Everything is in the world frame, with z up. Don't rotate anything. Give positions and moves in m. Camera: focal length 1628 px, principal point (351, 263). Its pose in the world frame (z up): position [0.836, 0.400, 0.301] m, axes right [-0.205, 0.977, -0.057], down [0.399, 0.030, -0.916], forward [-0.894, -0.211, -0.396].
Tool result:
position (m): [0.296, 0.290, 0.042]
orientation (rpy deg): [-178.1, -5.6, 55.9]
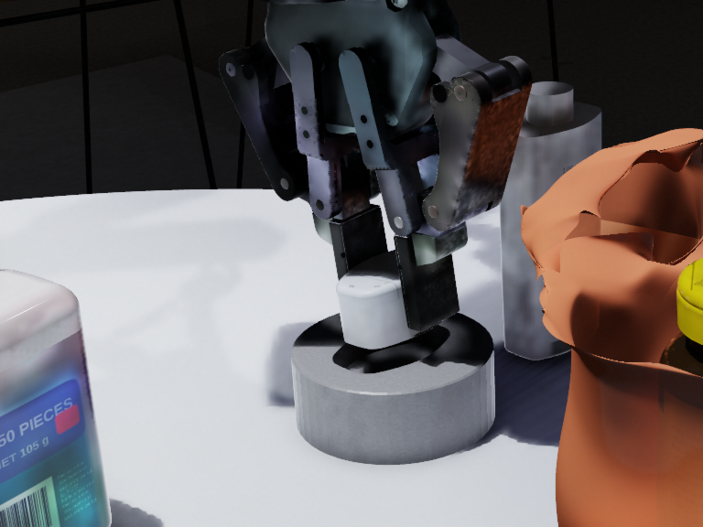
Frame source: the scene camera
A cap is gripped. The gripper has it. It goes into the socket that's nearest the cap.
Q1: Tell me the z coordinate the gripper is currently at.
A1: 0.042
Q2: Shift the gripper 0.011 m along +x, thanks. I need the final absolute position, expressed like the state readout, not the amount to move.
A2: [0.307, 0.290, 0.042]
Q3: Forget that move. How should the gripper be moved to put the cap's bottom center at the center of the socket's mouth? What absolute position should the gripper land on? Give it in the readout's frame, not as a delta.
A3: [0.297, 0.287, 0.033]
